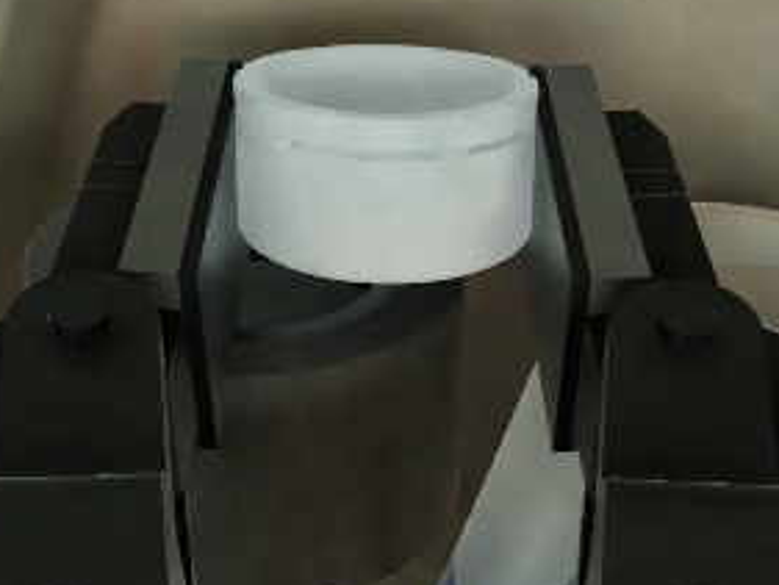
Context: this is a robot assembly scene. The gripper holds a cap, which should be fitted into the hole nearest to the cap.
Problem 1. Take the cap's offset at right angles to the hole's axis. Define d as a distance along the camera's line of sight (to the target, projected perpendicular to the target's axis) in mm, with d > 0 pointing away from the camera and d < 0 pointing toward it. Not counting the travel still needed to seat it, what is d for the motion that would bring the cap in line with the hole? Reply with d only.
8

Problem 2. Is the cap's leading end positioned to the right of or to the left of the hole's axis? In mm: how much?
15 mm right

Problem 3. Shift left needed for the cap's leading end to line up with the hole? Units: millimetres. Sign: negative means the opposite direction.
15

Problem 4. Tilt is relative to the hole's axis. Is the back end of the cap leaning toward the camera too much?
No

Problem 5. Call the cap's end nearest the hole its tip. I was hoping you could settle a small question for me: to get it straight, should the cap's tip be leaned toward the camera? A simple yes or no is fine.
No

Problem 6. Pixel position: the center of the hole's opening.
[244, 253]

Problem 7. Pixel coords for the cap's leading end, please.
[384, 230]

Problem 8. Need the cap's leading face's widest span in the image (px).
292

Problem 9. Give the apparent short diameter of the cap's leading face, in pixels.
105

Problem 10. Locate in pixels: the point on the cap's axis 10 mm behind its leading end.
[385, 140]

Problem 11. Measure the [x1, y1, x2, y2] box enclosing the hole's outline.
[102, 191, 385, 327]

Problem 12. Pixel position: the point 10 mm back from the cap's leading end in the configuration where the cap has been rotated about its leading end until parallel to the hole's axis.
[385, 144]

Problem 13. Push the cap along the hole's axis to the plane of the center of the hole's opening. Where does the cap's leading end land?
[384, 290]
